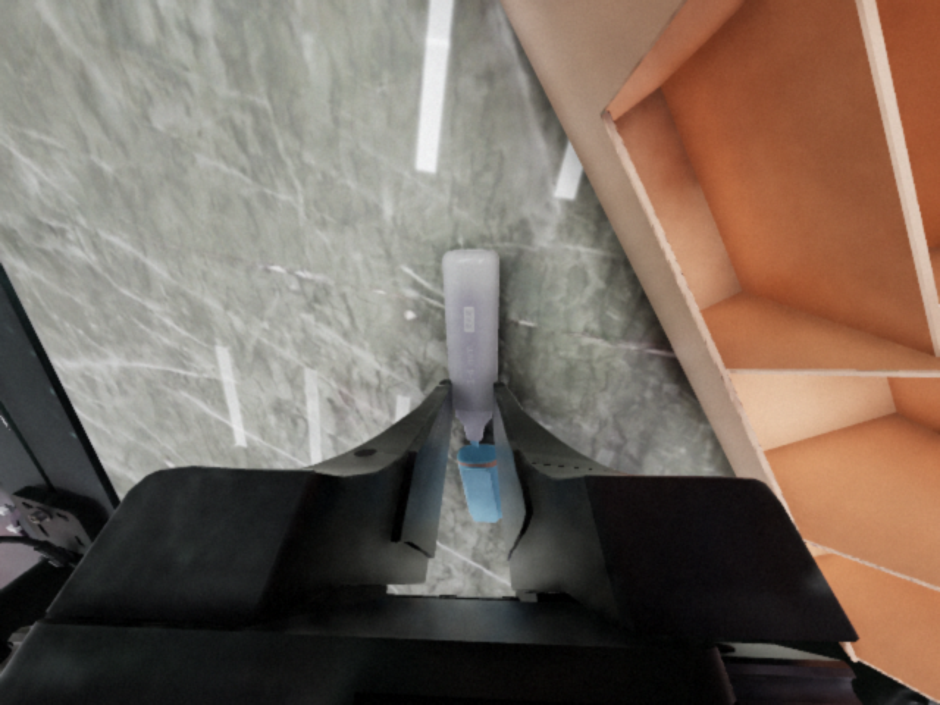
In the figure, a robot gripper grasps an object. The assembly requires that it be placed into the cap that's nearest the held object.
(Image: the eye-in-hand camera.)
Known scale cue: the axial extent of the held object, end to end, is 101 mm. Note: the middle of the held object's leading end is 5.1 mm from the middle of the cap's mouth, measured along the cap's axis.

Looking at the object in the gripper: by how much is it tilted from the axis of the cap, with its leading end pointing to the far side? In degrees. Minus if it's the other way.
3
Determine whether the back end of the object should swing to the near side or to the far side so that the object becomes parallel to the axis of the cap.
far side
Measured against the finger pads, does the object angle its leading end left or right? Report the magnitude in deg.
0 degrees
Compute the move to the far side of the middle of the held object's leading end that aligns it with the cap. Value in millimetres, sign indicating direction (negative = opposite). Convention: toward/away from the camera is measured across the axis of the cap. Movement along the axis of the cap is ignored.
0.2
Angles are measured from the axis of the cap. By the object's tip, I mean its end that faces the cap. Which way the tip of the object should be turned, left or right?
It should be turned to the right.
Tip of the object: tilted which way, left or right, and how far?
8° to the left
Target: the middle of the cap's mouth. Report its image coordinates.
(477, 453)
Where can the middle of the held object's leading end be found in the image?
(476, 446)
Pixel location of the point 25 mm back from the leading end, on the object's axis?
(475, 408)
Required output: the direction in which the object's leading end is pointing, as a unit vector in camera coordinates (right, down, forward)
[0.02, 0.91, 0.41]
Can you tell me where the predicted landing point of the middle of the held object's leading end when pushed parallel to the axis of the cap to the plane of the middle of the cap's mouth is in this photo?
(477, 453)
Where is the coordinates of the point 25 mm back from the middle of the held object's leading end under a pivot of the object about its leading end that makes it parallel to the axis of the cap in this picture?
(468, 407)
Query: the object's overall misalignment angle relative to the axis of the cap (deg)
8
